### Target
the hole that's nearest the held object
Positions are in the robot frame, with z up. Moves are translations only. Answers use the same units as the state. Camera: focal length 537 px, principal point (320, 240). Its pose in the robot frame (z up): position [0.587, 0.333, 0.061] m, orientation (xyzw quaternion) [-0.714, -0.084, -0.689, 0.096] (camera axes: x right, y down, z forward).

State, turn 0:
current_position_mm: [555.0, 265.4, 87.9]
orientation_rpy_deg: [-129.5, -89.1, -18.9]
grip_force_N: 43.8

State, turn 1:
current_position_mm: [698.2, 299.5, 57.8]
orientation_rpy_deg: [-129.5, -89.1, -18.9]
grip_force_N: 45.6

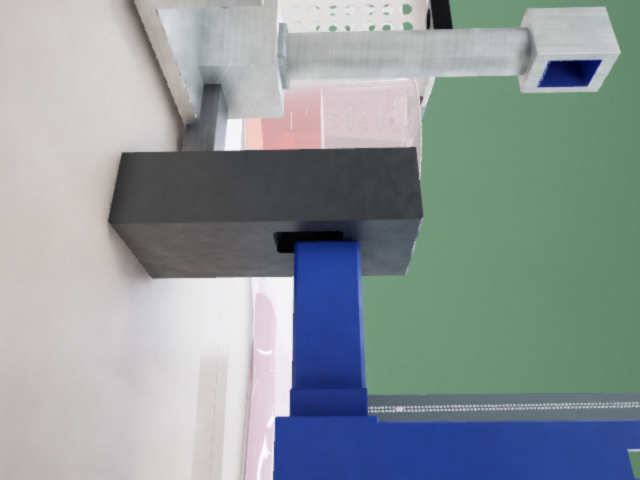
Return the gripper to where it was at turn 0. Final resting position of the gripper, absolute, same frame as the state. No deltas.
[555.0, 265.4, 87.9]

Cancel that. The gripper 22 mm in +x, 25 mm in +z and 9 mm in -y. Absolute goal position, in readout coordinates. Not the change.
[720.2, 290.5, 82.8]
